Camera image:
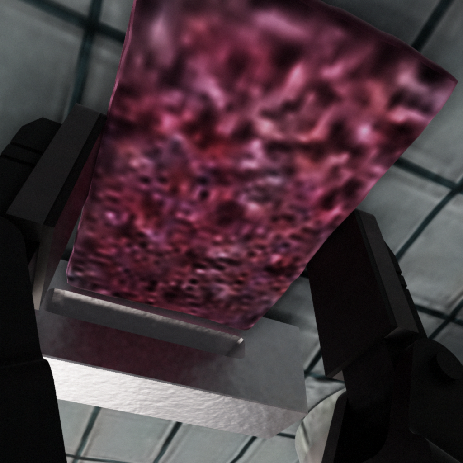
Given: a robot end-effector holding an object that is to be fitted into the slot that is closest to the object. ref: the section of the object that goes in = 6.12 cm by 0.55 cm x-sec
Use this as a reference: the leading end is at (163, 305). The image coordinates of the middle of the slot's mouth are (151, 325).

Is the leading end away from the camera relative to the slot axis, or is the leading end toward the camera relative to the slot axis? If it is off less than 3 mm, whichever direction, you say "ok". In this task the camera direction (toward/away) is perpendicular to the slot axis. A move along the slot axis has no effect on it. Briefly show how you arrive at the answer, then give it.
Leading end at (163, 305), slot at (151, 325)
Gap along the axis ≈ 2.6 mm
Pushed straight in, it lands at (161, 309)
Its miss has a component of 18.0 px away from the camera
Scale that way ≈ 2.72 px/mm
Offset = 18.0 / 2.72 = 6.6 mm
=> Away

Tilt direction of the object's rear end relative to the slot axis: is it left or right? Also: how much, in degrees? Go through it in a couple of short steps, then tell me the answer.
Leading end at (163, 305)
50 mm back along its center line: (227, 191)
If it were straight, that would be at (229, 196)
The difference has a component of 3.5 px left
At about 4.19 px/mm, that's 3.5 / 4.19 = 0.8 mm
Its rear end leans asin(0.8 / 50) = 1° that way, so its leading end points right
=> 1° left

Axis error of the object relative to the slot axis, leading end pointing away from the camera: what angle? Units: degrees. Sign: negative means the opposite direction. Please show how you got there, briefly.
Leading end at (163, 305)
50 mm back along its center line: (227, 191)
If it were straight, that would be at (229, 196)
The difference has a component of 3.7 px away from the camera
At about 2.46 px/mm, that's 3.7 / 2.46 = 1.5 mm
Its rear end leans asin(1.5 / 50) = 2° that way, so its leading end points toward the camera
=> -2
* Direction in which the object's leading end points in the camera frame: [-0.41, 0.66, 0.62]
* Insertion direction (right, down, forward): [-0.42, 0.64, 0.65]
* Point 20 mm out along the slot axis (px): (172, 289)
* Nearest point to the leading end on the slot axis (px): (154, 321)
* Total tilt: 2°
